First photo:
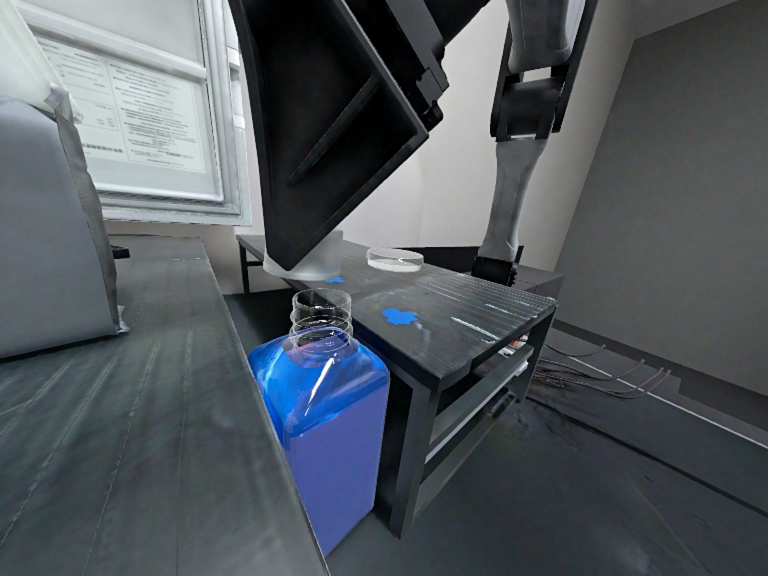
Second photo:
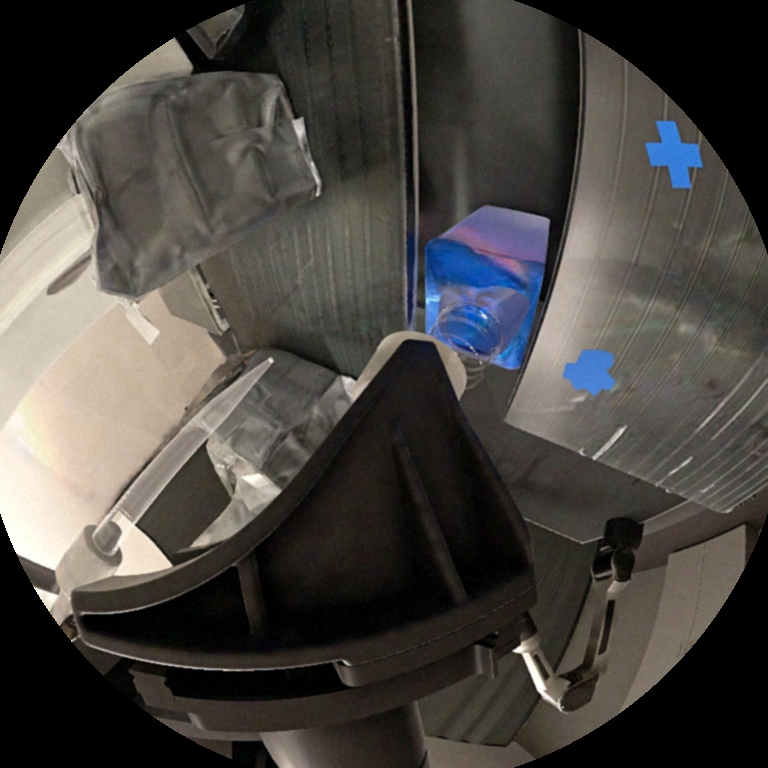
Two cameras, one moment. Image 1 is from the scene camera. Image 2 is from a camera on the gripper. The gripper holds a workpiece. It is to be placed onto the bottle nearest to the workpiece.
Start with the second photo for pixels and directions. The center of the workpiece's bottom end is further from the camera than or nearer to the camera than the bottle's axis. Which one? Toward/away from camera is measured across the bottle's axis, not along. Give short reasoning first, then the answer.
The second photo: leading end at (420, 369), bottle at (450, 364)
The first photo: leading end at (303, 270), bottle at (322, 297)
Let g be the gap along the axis, d the offset away from the second photo's camera, and s the offset to the right in the second photo
s ≈ -10.1 mm
In the second photo it looks 7.9 mm out along the axis: 0.72 g + 0.69 d + 0.04 s = 7.9
In the first photo it looks 15.0 mm out along the axis: 0.93 g - 0.36 d + 0.05 s = 15.0
Solving: g = 15.2 mm, d = -3.8 mm
Answer: Nearer

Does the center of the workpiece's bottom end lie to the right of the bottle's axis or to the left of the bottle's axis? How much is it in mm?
10.1 mm left

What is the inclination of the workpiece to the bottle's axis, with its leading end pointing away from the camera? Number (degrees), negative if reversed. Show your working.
If it were straight, the workpiece would be seen about 50° from end-on
It's seen about 50° from end-on
Its tail end leans 50 - 50 = 0°
Answer: 0

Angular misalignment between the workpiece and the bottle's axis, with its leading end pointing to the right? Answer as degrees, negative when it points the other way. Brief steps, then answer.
Leading end at (420, 369)
10 mm back along its center line: (411, 385)
If it were straight, that would be at (410, 384)
The difference has a component of 2.0 px to the right
At about 2.47 px/mm, that's 2.0 / 2.47 = 0.8 mm
Its tail end leans asin(0.8 / 10) = 5° that way, so its leading end points to the left
Answer: -5
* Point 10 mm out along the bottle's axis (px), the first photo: (322, 280)
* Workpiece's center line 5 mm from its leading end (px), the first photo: (304, 261)
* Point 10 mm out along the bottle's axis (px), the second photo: (442, 378)
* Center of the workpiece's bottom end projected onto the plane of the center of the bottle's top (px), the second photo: (434, 348)
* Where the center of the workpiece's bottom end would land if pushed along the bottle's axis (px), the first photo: (304, 295)

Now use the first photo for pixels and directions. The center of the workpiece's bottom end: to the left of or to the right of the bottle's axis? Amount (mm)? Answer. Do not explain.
10.5 mm left

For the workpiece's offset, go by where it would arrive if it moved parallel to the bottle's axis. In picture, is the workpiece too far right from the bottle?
No
